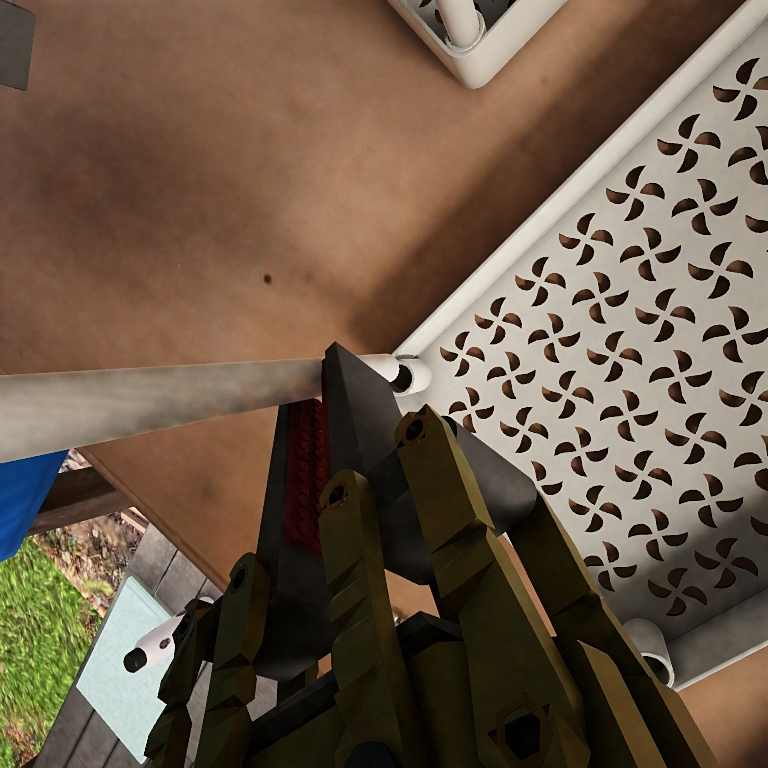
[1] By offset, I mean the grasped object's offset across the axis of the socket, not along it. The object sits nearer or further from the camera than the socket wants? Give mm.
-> Further, 1 mm.
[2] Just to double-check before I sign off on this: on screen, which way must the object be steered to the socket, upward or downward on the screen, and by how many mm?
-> Downward, 5 mm
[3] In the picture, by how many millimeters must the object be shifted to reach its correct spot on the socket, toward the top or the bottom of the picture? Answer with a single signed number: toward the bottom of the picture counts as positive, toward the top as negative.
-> +5 mm
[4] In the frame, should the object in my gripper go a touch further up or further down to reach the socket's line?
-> down
